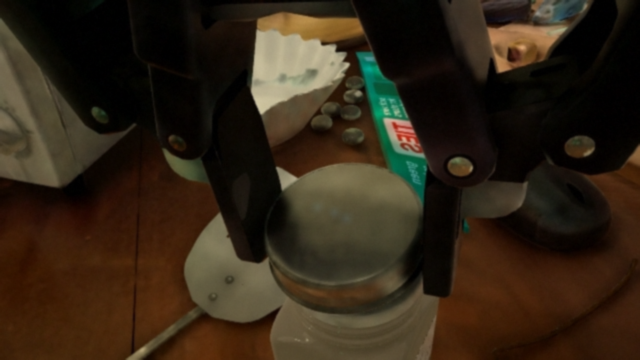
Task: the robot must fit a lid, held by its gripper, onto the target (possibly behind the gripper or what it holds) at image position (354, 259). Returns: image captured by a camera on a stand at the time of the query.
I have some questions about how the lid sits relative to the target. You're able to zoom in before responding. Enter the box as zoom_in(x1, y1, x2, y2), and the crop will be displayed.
zoom_in(150, 80, 430, 360)
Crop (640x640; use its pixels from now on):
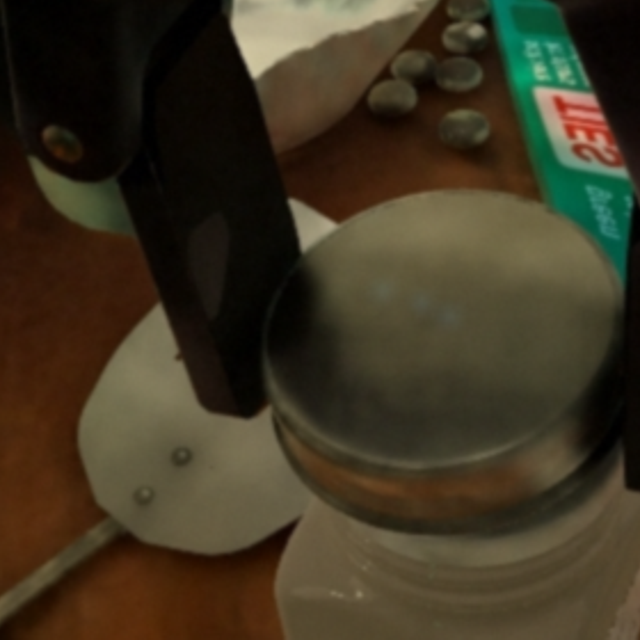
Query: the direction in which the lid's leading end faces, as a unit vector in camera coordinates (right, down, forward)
[0.18, 0.70, 0.69]
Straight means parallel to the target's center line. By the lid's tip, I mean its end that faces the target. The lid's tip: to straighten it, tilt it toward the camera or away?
Toward, by 7°.
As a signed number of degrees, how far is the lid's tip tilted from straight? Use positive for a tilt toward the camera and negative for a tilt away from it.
-7°
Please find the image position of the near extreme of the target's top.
x=474, y=540
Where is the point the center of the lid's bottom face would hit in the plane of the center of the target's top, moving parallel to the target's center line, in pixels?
x=452, y=406
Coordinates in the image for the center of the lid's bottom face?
x=450, y=373
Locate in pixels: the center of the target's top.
x=467, y=409
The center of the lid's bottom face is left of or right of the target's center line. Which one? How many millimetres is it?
2 mm left
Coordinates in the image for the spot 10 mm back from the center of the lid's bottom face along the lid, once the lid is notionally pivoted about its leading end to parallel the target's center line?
x=448, y=312
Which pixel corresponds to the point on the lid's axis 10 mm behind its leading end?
x=438, y=320
